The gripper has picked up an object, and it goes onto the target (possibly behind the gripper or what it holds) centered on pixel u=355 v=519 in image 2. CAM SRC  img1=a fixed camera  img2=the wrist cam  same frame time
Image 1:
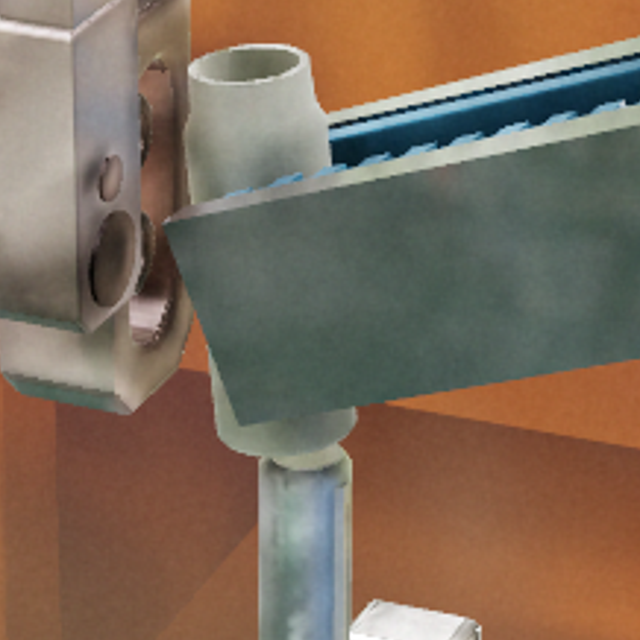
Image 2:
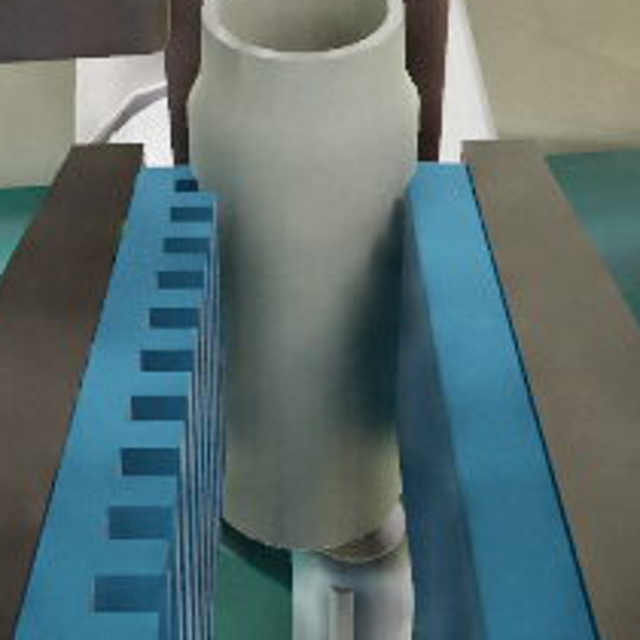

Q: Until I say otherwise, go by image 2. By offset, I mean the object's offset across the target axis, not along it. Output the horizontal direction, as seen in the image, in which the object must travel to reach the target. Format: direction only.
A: right
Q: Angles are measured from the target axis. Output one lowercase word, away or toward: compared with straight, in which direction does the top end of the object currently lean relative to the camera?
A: away
